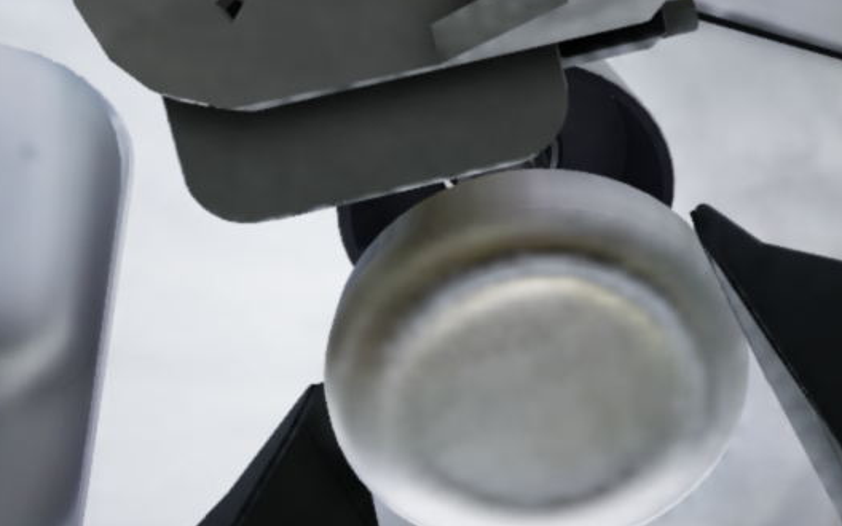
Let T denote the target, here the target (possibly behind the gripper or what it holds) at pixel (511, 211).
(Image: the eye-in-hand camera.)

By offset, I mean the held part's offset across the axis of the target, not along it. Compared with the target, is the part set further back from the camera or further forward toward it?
Further back
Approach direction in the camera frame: [-0.19, -0.61, 0.77]
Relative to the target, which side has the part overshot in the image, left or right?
Left
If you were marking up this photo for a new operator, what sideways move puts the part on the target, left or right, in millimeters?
Right, 1.3 mm
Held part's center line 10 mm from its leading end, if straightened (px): (548, 399)
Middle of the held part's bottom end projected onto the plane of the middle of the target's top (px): (509, 235)
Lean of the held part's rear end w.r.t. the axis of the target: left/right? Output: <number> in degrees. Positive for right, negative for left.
-4
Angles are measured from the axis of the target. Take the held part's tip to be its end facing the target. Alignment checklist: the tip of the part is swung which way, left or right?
right
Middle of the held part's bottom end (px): (537, 354)
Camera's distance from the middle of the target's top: 17.9 cm
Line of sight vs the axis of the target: 36°
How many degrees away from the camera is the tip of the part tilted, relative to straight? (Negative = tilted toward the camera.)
11°
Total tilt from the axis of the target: 11°
